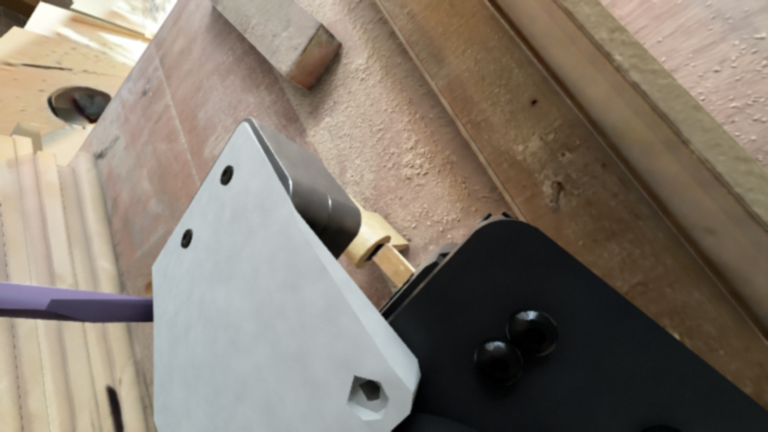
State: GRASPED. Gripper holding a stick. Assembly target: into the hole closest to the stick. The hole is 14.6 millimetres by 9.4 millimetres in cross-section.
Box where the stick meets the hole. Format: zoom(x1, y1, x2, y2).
zoom(330, 200, 430, 300)
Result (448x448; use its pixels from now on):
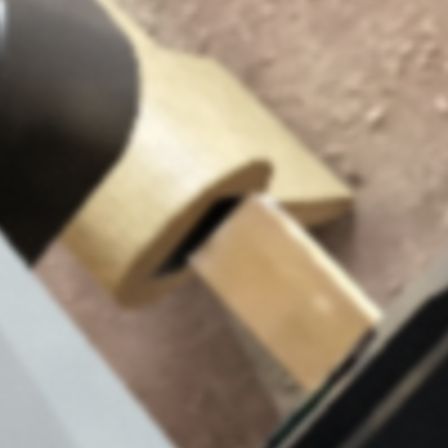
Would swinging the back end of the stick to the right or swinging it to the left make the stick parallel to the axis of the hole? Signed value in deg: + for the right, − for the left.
0
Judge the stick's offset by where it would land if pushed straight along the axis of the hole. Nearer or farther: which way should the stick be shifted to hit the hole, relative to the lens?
Farther
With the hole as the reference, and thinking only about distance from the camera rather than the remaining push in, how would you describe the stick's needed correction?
Further from the camera
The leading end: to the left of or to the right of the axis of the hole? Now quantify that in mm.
4 mm right
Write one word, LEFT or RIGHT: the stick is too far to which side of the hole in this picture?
RIGHT
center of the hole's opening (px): (198, 235)
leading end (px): (226, 226)
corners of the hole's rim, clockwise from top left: (216, 198), (245, 195), (181, 270), (149, 277)
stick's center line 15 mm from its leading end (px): (309, 312)
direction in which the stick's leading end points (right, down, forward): [-0.67, -0.66, 0.34]
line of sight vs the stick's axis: 75 degrees
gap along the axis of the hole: 5 mm
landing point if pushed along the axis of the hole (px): (202, 201)
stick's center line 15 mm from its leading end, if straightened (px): (309, 312)
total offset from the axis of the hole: 11 mm
